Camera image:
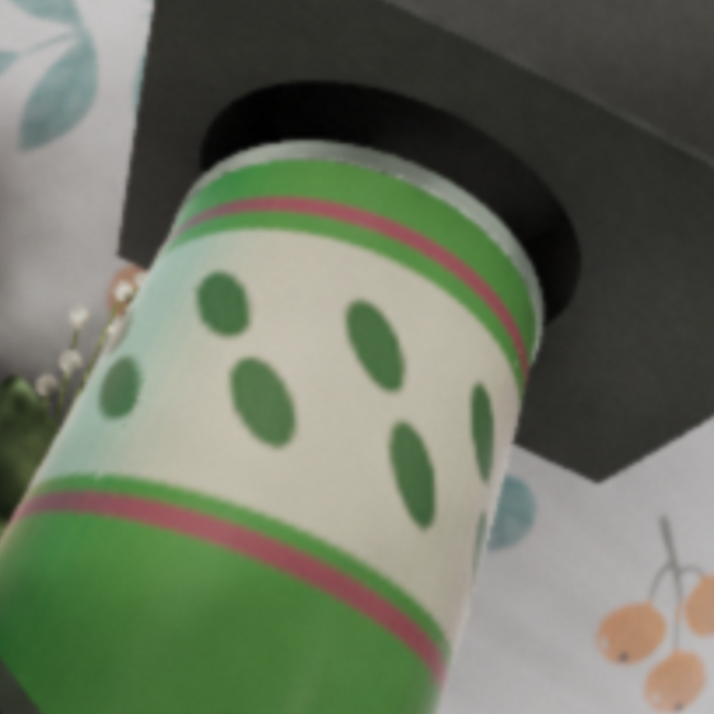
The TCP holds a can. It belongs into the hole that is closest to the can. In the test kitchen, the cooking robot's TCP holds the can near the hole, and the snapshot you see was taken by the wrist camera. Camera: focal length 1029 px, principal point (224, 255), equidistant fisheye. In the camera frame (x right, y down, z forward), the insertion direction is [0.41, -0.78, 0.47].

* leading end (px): (354, 289)
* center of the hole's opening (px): (383, 228)
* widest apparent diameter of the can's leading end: 380 px
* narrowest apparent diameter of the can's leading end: 244 px
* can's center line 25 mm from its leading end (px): (310, 403)
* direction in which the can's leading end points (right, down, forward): [0.36, -0.70, 0.61]
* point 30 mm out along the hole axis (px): (321, 373)
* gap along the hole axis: 1.0 cm
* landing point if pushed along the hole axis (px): (374, 243)

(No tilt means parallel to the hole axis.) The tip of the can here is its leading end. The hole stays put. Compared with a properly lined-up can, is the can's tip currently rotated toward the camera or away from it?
The tip is rotated 9° away from the camera.

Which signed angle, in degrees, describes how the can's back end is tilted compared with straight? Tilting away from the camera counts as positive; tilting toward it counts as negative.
-9°

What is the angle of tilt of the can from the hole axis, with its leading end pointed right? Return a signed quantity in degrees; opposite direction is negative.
-2

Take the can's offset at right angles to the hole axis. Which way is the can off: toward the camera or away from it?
Away from the camera, 6 mm.

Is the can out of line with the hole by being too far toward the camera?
No
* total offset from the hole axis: 0.6 cm
